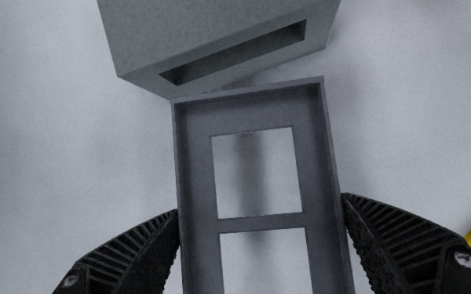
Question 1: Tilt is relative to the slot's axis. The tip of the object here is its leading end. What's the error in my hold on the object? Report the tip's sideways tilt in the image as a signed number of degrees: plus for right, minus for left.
11.3°

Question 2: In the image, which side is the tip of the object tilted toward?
Right

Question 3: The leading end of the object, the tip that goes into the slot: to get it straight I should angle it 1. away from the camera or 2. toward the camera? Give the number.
2

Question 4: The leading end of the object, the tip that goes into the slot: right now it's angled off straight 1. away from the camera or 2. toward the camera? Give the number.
1
